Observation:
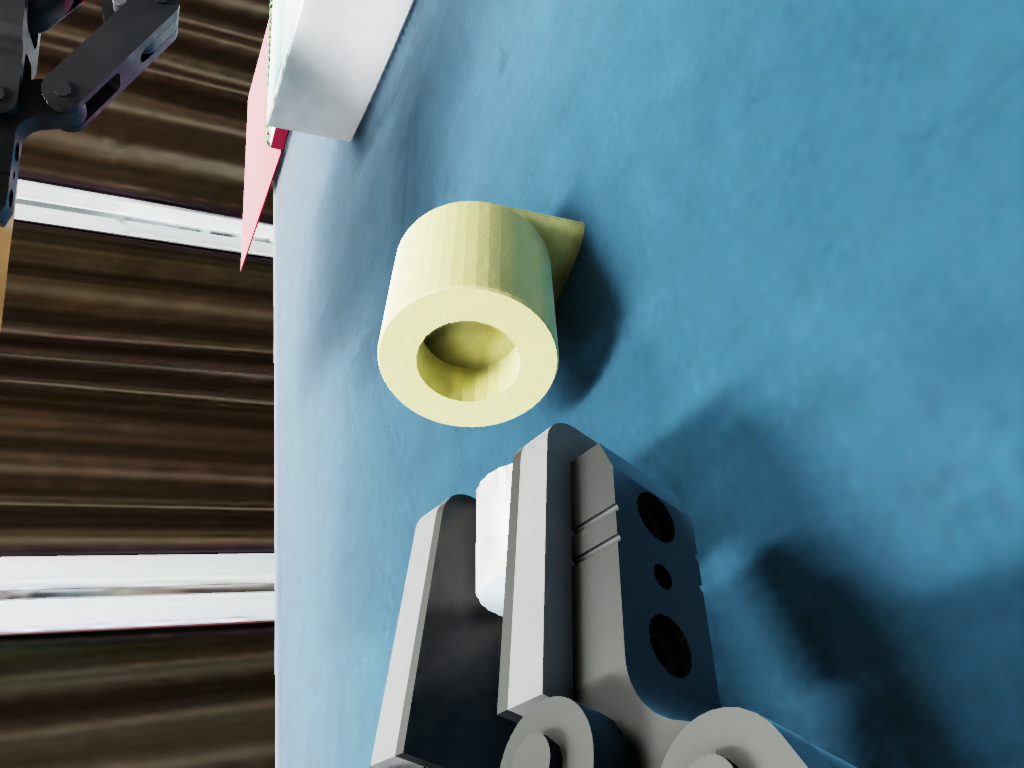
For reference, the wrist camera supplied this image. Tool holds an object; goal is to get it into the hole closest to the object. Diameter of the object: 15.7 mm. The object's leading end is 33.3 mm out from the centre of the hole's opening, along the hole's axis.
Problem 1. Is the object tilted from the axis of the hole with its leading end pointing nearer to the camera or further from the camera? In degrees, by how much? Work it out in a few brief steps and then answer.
Leading end at (530,492)
10 mm back along its center line: (533,552)
If it were straight, that would be at (532,548)
The difference has a component of 4.9 px further from the camera
At about 4.5 px/mm, that's 4.9 / 4.5 = 1.1 mm
Its rear end leans asin(1.1 / 10) = 6° that way, so its leading end points nearer to the camera
So: Nearer, 6°

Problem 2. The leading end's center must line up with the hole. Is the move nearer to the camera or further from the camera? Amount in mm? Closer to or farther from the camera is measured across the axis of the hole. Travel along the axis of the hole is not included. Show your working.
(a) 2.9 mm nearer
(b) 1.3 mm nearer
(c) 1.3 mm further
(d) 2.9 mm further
Leading end at (530,492), hole at (468,363)
Gap along the axis ≈ 33.3 mm
Pushed straight in, it lands at (524,350)
Its miss has a component of 12.7 px nearer to the camera
Scale that way ≈ 4.32 px/mm
Offset = 12.7 / 4.32 = 2.9 mm
So: d

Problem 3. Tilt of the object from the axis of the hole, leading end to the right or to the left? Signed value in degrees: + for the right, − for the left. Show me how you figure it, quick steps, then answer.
Leading end at (530,492)
10 mm back along its center line: (533,552)
If it were straight, that would be at (532,548)
The difference has a component of 1.5 px to the right
At about 7.32 px/mm, that's 1.5 / 7.32 = 0.2 mm
Its rear end leans asin(0.2 / 10) = 1° that way, so its leading end points to the left
So: -1

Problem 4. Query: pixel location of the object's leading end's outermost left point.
(475,493)

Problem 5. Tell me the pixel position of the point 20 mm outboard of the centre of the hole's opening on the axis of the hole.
(464,441)

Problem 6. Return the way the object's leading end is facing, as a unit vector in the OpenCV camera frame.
[-0.03, -0.73, 0.68]
